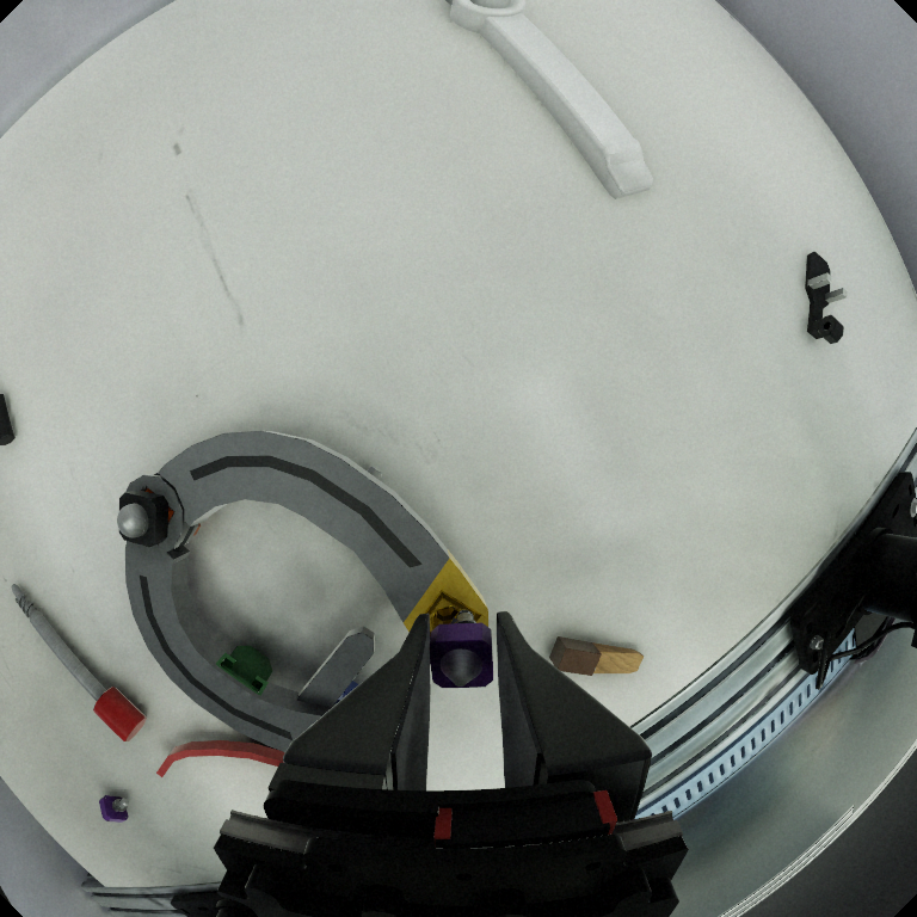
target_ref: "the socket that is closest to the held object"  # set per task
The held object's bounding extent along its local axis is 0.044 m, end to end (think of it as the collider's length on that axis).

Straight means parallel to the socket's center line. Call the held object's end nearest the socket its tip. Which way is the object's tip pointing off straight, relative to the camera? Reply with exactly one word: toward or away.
toward
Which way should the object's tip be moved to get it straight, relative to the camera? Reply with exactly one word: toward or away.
away
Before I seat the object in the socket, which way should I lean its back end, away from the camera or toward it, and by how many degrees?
Toward the camera, by 7 degrees.
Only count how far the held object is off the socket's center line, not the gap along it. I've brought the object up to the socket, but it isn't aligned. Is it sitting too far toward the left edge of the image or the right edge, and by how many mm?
The right edge, 7.7 mm
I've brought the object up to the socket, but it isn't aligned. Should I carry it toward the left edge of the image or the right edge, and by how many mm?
The left edge, 7.7 mm
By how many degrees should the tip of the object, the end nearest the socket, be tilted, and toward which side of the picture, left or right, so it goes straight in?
10° to the left
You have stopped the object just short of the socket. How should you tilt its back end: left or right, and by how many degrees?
Right, 10°
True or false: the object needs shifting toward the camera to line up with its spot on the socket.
False
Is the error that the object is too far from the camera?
No
